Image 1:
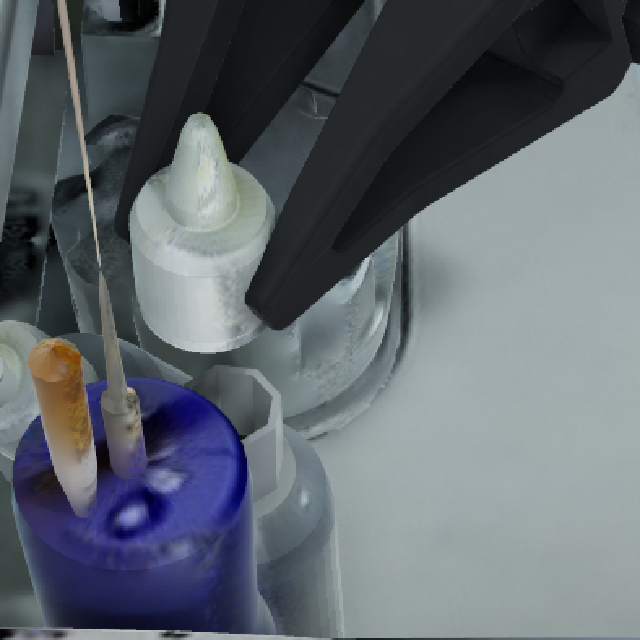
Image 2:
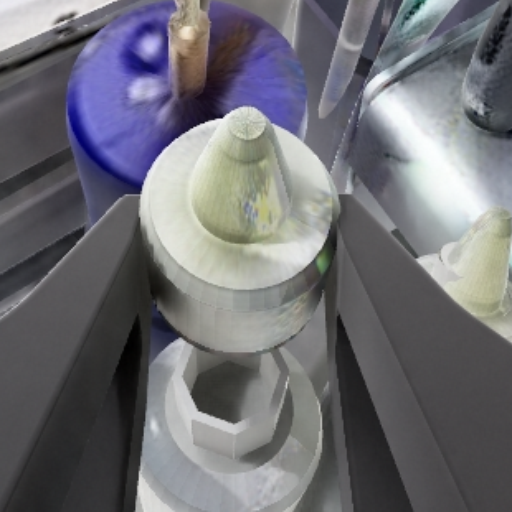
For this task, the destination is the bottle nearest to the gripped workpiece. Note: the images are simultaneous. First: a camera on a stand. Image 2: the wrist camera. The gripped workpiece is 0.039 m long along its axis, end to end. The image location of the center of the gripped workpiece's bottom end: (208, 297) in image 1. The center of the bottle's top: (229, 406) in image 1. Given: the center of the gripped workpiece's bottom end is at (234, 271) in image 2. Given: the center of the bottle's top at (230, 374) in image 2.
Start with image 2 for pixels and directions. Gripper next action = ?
Move the gripped workpiece 3.7 mm toward the viewer. Then guide it straight on.
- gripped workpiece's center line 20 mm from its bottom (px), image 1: (205, 213)
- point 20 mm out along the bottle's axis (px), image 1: (225, 333)
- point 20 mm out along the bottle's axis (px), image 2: (232, 332)
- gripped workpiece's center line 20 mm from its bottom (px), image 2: (236, 205)
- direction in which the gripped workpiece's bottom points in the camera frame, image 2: [0.02, 0.50, 0.86]
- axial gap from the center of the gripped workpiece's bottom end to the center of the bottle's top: 33.2 mm
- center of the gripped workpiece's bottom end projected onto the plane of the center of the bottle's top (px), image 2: (231, 351)
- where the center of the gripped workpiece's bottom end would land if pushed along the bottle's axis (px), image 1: (216, 420)

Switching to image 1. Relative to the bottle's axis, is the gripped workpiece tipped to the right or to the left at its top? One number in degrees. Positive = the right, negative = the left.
1
